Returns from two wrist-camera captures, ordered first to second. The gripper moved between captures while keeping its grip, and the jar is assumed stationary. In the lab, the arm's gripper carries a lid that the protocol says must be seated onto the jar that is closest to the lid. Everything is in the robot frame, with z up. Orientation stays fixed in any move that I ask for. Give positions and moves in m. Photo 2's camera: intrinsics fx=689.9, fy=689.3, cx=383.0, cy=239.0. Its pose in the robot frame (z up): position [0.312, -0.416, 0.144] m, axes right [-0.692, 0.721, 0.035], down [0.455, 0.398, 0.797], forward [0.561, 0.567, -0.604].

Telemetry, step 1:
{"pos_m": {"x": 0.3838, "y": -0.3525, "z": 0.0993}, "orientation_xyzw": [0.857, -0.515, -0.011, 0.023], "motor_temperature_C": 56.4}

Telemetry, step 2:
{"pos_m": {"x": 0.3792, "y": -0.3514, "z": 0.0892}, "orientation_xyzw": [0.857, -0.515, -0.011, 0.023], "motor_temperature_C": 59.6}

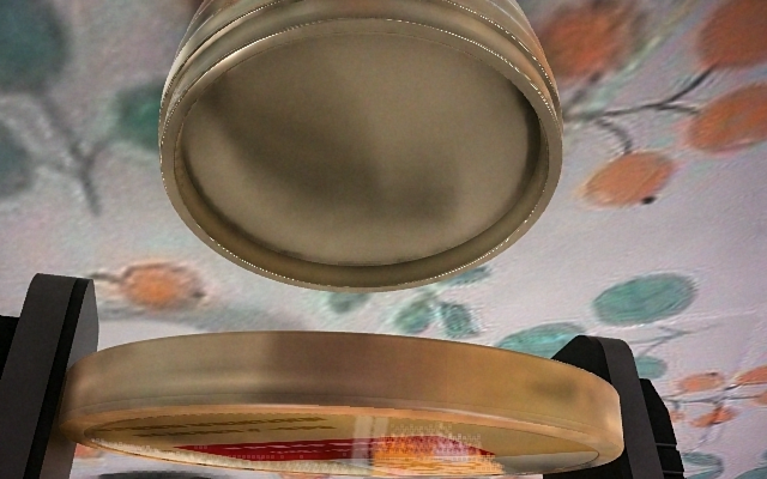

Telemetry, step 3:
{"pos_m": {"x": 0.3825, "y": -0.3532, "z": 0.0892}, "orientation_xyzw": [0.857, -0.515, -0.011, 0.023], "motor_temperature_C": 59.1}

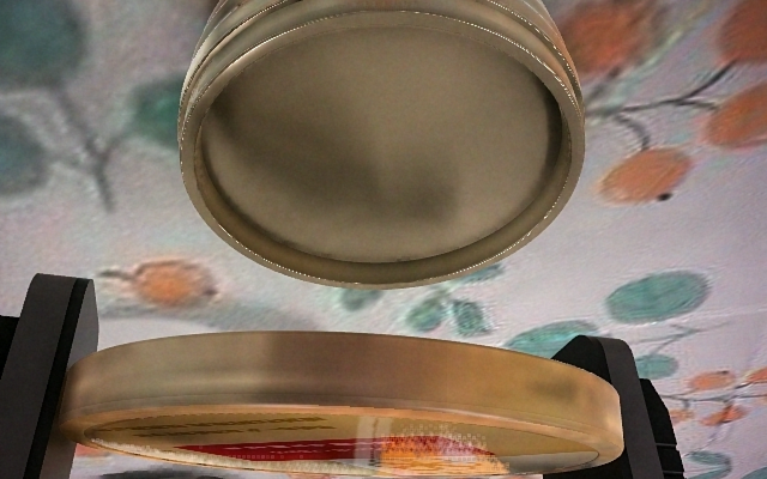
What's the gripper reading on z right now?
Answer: 0.0892 m
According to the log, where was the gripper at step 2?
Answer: {"x": 0.3792, "y": -0.3514, "z": 0.0892}
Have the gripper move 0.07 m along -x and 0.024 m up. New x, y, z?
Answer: {"x": 0.3125, "y": -0.3532, "z": 0.1132}
